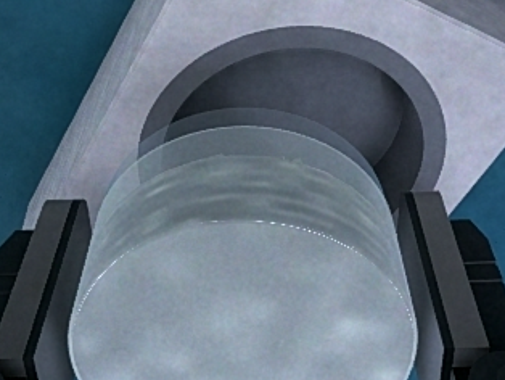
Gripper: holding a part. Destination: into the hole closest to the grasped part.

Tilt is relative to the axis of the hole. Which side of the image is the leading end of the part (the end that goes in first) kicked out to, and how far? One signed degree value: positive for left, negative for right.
-3.8°
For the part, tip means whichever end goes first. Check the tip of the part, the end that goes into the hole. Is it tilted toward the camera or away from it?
Away from it
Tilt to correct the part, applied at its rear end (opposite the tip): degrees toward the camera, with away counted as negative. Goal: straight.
-2.2°
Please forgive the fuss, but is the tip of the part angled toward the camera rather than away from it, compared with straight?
No
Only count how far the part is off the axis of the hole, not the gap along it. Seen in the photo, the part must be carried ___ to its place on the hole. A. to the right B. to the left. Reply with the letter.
A
